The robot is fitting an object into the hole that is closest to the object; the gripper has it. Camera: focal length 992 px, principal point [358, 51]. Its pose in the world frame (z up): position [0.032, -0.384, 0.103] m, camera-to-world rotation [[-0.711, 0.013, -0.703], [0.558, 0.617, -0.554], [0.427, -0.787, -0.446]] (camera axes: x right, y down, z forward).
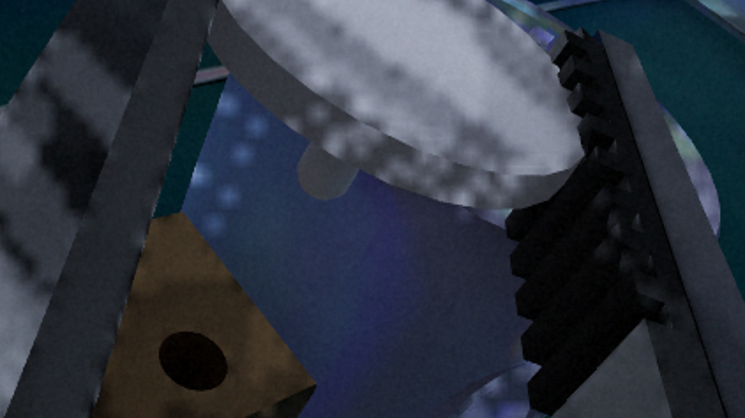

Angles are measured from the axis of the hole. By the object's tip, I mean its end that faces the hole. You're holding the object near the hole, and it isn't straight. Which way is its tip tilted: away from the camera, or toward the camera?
toward
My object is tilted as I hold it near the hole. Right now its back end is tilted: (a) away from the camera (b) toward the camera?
a
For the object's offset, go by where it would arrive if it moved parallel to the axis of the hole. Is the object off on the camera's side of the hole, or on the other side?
the other side
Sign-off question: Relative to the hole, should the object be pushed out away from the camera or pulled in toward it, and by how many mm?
In toward the camera, 3.0 mm
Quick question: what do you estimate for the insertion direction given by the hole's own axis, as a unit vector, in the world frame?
[0.00, 0.00, -1.00]
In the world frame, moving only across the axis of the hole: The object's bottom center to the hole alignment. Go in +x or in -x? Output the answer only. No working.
+x
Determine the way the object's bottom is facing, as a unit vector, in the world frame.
[0.03, 0.01, -1.00]
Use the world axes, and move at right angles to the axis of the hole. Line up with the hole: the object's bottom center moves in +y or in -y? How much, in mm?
0.2 mm +y
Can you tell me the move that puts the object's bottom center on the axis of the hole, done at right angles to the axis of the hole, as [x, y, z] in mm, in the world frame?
[3.6, 0.2, 0.0]
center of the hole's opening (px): [193, 360]
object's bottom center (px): [316, 187]
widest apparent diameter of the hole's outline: 72 px
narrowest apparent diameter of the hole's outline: 55 px
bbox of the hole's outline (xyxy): [158, 331, 227, 390]
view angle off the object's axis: 57°
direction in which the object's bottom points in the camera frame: [-0.44, 0.80, 0.42]
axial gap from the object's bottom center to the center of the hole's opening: 20.9 mm
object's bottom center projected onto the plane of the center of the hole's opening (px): [225, 349]
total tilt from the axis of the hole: 2°
